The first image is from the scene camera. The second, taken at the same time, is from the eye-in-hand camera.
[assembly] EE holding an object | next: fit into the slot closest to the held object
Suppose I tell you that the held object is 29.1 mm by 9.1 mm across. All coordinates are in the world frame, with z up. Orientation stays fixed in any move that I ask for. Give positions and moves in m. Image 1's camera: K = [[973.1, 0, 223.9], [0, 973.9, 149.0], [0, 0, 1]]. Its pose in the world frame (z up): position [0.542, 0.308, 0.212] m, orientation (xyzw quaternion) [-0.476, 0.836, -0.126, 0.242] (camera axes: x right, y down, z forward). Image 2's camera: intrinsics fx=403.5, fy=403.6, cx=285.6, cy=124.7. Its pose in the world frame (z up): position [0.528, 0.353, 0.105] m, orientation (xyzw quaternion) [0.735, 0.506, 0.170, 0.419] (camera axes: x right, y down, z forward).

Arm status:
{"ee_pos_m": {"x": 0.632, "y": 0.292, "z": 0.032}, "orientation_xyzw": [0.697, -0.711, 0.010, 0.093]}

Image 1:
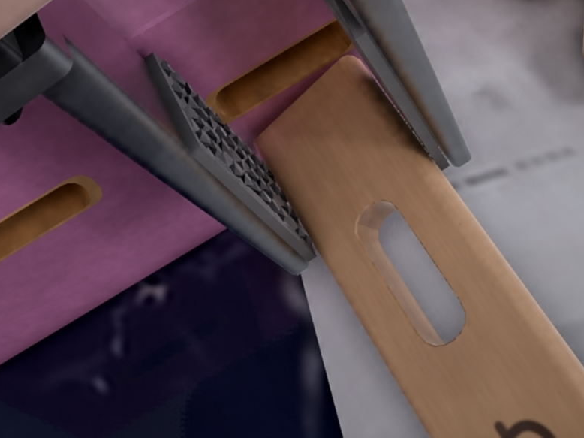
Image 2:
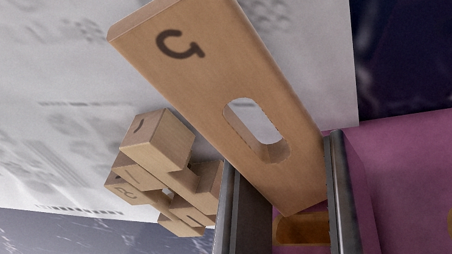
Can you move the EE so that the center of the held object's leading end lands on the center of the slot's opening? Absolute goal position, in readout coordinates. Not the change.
{"x": 0.634, "y": 0.293, "z": 0.045}

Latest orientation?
[0.697, -0.711, 0.010, 0.093]
